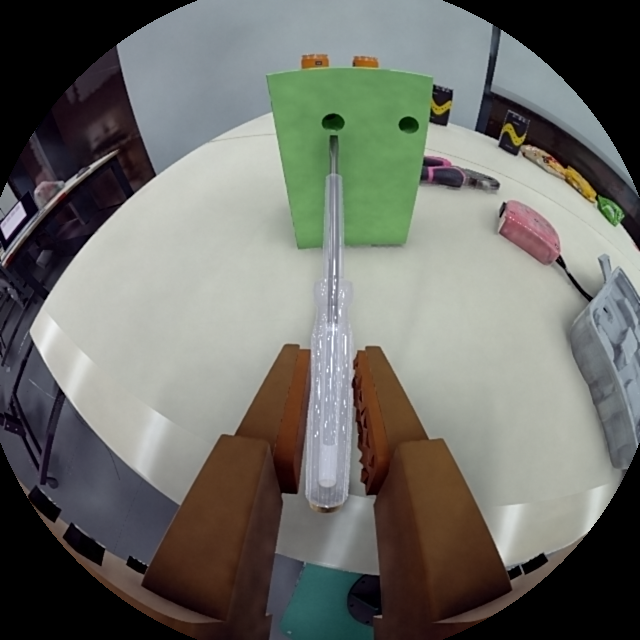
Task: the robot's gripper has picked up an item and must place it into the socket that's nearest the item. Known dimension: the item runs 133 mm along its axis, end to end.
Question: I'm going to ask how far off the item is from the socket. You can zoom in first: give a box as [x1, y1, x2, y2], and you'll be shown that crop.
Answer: [280, 90, 380, 190]
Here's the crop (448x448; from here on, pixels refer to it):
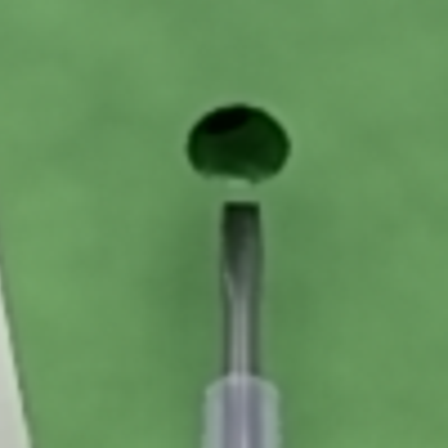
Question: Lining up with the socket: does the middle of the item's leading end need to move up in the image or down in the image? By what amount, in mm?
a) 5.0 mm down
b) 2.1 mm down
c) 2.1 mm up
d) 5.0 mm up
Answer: d
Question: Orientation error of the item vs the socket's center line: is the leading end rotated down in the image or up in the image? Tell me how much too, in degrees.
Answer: 27° up
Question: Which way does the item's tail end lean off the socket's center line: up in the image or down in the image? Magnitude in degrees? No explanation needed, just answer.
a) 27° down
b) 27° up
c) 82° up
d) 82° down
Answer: a
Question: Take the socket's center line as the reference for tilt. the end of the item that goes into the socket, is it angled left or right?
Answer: right
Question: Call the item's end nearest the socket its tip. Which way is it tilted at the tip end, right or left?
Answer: right
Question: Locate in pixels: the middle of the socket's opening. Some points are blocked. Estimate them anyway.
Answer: (238, 147)
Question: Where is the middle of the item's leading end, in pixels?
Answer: (241, 203)
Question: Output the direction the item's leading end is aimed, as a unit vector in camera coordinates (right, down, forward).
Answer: [0.02, -1.00, 0.07]
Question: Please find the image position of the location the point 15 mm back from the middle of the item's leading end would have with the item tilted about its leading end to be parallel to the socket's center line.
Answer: (259, 248)
